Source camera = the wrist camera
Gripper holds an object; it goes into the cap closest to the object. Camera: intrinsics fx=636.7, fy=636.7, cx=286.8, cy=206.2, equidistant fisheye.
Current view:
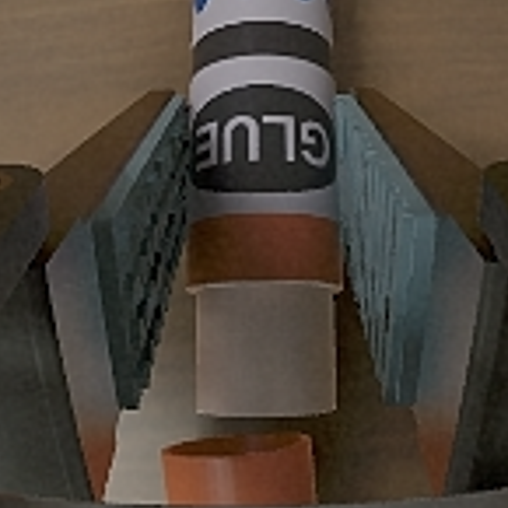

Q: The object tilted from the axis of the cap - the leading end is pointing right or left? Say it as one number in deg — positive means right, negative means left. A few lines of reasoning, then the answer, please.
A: Leading end at x=266, y=410
50 mm back along its center line: x=262, y=122
If it were straight, that would be at x=240, y=122
The difference has a component of 22.5 px right
At about 5.61 px/mm, that's 22.5 / 5.61 = 4.0 mm
Its back end leans asin(4.0 / 50) = 5° that way, so its leading end points left
Final answer: -5
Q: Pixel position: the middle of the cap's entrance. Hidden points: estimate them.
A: x=235, y=444
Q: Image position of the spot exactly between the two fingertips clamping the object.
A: x=263, y=156
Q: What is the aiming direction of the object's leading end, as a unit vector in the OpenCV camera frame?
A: [0.02, 0.97, -0.23]
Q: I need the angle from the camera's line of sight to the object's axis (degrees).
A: 85
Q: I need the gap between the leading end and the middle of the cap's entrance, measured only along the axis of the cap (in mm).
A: 6.0
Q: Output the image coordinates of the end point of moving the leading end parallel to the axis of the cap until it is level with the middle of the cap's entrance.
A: x=270, y=445
